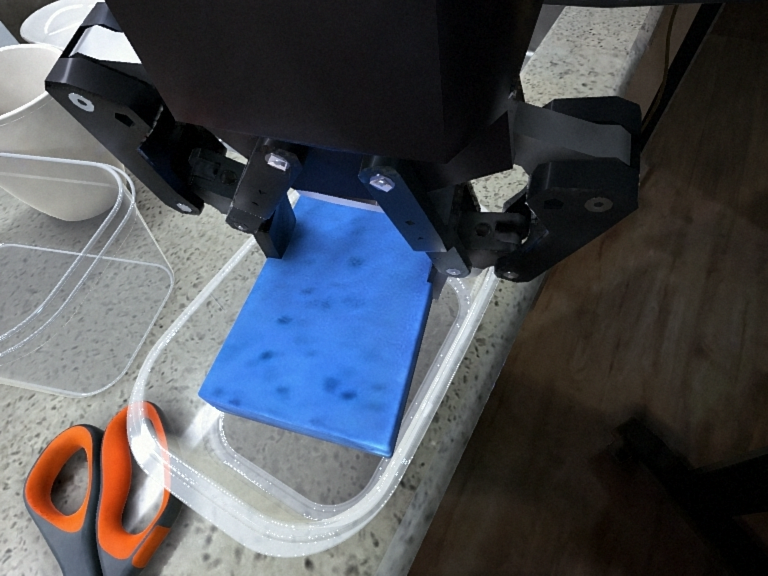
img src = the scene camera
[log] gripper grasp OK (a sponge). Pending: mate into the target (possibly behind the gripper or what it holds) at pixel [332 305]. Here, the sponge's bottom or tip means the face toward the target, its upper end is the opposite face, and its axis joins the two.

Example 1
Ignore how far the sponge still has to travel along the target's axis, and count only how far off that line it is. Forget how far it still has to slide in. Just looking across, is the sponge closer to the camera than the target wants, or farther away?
closer
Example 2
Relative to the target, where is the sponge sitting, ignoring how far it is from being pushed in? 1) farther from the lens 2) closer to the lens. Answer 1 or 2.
2
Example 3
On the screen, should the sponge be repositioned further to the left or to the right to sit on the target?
It should be repositioned further to the left.
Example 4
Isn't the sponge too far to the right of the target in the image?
Yes
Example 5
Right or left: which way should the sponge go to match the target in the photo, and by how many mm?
Left, 5.3 mm
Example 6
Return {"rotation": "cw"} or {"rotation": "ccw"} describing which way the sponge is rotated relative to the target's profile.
{"rotation": "ccw"}
